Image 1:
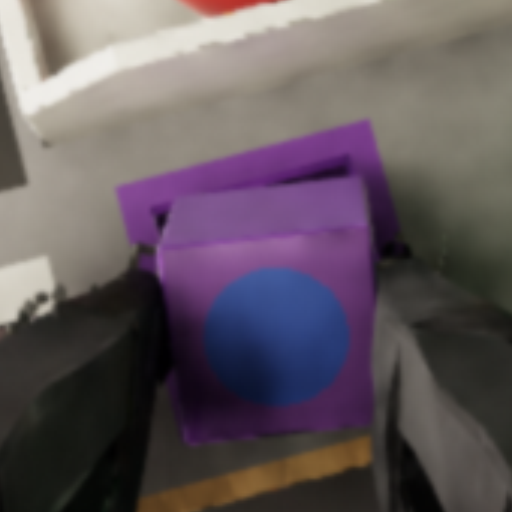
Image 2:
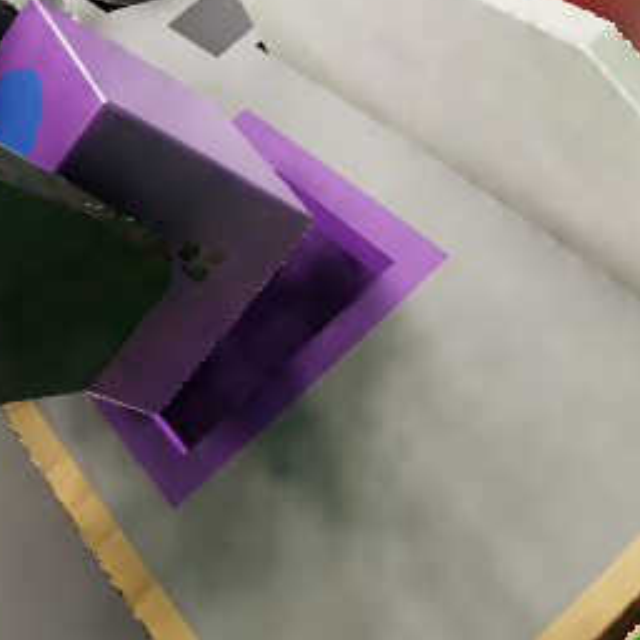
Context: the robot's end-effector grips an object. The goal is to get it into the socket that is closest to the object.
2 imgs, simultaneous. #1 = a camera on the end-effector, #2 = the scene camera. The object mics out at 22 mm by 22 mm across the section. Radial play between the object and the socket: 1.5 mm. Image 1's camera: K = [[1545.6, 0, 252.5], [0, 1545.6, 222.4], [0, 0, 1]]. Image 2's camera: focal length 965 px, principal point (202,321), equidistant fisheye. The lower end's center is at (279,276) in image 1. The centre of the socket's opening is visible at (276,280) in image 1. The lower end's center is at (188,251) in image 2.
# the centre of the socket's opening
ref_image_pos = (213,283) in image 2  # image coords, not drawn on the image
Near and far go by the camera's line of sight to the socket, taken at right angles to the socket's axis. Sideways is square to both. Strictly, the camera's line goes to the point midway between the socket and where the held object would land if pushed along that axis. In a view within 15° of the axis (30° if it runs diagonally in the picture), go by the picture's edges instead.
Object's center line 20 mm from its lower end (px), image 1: (276,331)
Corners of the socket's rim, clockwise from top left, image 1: (149,205), (352,155), (405,355), (198,407)
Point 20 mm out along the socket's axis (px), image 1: (277,264)
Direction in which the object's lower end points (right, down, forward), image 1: [0.03, -0.25, 0.97]
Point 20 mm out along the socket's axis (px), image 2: (110,148)
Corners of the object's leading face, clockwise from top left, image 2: (215,102), (321,223), (159,420), (86,274)
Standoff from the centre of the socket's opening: 5.7 mm
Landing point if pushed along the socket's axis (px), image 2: (214,285)
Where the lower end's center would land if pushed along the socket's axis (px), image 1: (279,280)
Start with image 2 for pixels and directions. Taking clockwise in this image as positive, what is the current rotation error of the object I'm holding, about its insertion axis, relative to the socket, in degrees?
+7°
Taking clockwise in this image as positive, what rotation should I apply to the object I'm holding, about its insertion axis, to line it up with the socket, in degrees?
-7°
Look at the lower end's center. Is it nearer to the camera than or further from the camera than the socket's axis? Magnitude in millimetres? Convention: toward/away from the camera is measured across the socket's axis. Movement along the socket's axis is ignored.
Nearer, 0.4 mm
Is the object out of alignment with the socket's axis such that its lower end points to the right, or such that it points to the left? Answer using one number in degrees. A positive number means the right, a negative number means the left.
21
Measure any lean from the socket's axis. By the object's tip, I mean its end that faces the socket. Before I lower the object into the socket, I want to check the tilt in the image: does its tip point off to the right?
Yes
